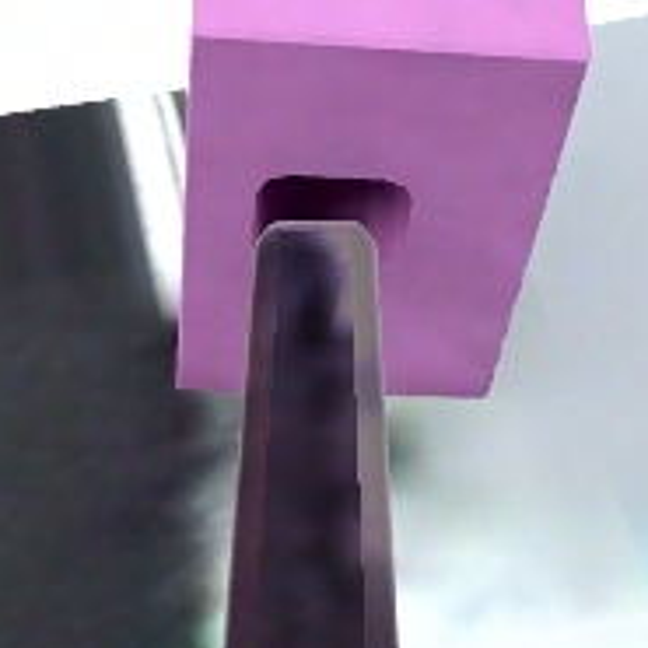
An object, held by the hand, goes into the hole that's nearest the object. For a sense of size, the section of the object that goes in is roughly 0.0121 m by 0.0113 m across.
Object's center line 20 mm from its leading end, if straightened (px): (314, 444)
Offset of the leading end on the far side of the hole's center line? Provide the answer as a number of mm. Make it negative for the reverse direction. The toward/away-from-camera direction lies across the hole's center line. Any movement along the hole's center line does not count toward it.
-8.4
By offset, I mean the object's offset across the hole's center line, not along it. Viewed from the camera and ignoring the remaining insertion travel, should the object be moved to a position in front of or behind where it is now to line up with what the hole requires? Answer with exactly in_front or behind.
behind
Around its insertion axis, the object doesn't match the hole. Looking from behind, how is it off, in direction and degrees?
Counter-clockwise by 5.6°
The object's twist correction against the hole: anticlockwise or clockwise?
The twist correction is clockwise.
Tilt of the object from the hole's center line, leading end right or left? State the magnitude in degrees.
0.1° right
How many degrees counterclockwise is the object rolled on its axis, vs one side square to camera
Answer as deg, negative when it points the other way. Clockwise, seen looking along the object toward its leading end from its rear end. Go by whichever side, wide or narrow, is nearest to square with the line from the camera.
1.3
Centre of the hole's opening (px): (331, 222)
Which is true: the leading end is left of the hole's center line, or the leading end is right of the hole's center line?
Left
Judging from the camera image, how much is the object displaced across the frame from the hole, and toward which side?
1.4 mm toward the left
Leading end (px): (316, 251)
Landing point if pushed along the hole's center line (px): (317, 169)
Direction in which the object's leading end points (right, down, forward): [-0.07, -0.68, 0.73]
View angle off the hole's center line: 53.2°
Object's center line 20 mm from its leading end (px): (314, 429)
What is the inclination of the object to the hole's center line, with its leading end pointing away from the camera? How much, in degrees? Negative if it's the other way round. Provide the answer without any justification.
6.7
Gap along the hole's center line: 9.7 mm
